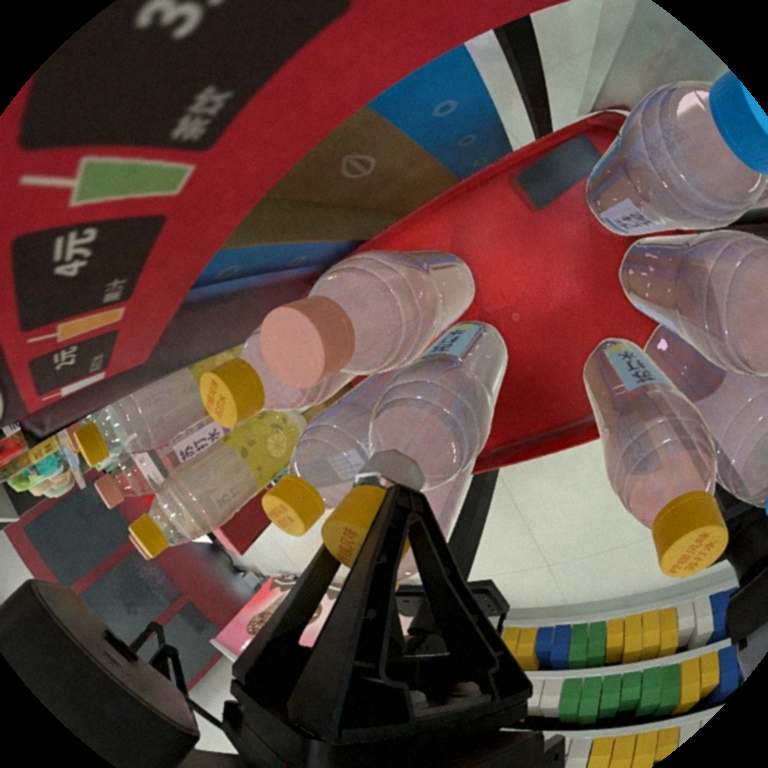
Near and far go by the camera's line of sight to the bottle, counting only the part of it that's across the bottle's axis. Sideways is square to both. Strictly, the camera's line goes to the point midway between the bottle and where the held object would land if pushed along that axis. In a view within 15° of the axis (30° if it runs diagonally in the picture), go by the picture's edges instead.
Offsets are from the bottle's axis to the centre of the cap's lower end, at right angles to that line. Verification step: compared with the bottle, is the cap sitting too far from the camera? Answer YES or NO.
YES
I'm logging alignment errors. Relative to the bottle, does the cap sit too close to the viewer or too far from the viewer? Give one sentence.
It sits too far from the viewer.
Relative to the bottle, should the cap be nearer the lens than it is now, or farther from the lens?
Nearer
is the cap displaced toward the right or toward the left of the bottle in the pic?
toward the right
